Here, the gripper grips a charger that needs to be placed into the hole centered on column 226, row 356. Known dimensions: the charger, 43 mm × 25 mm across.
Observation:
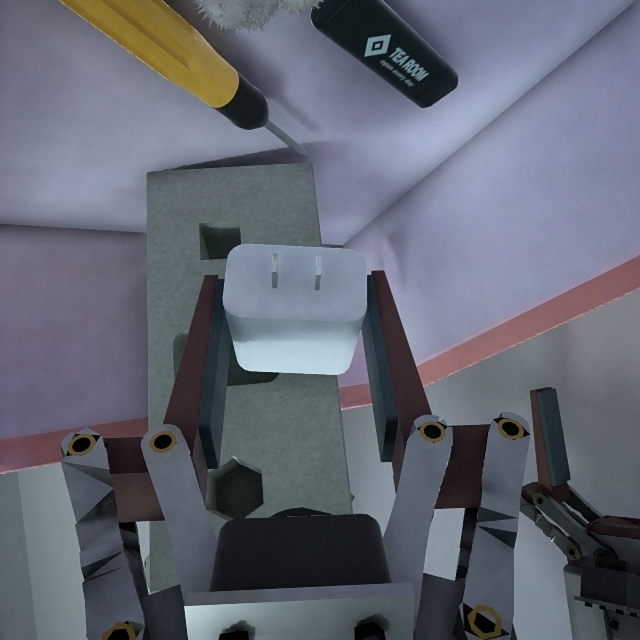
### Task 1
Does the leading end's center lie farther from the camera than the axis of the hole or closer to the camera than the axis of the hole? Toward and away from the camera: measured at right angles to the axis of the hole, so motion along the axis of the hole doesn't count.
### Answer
closer
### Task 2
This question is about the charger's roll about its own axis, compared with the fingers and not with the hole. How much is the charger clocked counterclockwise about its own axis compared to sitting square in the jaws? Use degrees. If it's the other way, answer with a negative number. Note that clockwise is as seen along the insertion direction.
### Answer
-4.2
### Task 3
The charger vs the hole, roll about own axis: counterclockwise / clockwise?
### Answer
clockwise
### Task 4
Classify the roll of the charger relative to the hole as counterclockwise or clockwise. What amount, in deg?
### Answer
clockwise, 8.0°
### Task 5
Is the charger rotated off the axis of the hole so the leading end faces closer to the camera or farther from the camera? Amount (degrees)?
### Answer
closer, 5.1°
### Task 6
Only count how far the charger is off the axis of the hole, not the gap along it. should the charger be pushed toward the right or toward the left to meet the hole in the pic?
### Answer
toward the left
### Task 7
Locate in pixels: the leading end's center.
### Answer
[294, 342]
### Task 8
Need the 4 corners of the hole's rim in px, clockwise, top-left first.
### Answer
[172, 330], [276, 322], [281, 381], [174, 391]
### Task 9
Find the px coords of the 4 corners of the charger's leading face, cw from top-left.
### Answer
[241, 310], [351, 315], [350, 376], [235, 371]
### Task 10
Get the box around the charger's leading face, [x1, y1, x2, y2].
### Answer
[235, 310, 351, 376]
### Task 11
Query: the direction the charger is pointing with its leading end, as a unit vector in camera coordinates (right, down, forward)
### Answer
[-0.05, 0.41, 0.91]
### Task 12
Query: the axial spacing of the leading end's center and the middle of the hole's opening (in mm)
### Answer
22.8 mm
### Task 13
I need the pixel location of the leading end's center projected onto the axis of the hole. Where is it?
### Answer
[220, 340]
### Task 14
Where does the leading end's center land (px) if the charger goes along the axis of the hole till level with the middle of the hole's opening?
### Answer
[294, 358]
